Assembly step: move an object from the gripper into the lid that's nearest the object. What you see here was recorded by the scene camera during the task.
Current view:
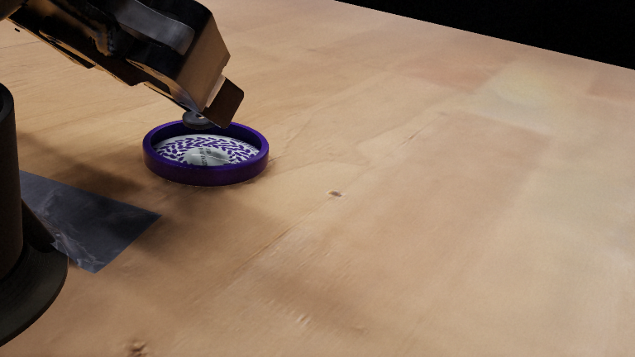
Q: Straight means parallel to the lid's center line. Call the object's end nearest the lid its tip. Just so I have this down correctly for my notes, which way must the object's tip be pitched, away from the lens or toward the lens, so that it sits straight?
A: Toward
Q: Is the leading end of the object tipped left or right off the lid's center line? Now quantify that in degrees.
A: Right, 8 deg
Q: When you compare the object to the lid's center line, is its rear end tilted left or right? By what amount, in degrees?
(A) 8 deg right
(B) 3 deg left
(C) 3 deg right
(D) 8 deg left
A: D
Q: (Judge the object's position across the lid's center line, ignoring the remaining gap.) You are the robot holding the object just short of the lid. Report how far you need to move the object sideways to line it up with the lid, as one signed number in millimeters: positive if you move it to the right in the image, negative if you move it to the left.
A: +2.4 mm
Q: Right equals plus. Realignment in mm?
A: 2.4 mm
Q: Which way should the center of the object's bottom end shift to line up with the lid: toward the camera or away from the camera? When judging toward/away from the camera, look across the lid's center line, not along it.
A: Away
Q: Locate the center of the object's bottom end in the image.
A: [202, 120]
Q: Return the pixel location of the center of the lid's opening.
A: [207, 142]
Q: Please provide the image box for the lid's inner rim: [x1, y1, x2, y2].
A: [150, 120, 261, 166]
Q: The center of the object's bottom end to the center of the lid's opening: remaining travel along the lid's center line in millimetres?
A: 14.0 mm
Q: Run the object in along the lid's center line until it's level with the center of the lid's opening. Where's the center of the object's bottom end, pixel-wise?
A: [202, 144]
